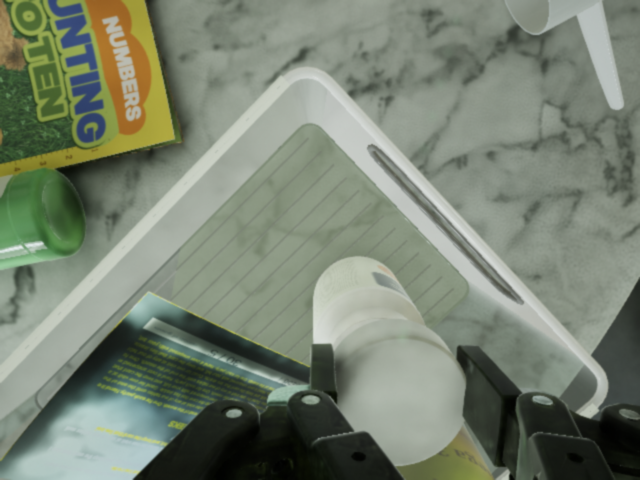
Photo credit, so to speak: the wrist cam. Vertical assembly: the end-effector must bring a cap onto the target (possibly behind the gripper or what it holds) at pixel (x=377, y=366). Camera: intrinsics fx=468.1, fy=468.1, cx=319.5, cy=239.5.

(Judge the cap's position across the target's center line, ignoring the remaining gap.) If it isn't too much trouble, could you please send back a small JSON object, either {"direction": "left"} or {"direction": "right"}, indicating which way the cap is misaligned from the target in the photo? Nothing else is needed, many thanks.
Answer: {"direction": "right"}

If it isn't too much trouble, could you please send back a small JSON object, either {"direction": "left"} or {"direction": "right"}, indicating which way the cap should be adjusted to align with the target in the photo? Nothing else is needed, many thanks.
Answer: {"direction": "left"}

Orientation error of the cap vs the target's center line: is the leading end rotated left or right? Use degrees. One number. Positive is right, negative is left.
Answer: 0

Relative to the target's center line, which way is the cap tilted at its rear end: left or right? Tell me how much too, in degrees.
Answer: 0 degrees

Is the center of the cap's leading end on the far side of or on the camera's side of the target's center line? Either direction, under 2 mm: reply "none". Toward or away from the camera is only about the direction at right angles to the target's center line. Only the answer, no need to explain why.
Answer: camera's side

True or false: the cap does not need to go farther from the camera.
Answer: False

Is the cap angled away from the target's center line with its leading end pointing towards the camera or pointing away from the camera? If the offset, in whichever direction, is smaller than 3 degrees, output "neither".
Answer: neither
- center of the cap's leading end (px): (390, 380)
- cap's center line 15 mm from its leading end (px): (398, 402)
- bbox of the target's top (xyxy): [327, 318, 428, 412]
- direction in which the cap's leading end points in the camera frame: [-0.03, -0.19, 0.98]
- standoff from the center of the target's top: 20.7 mm
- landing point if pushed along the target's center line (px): (381, 356)
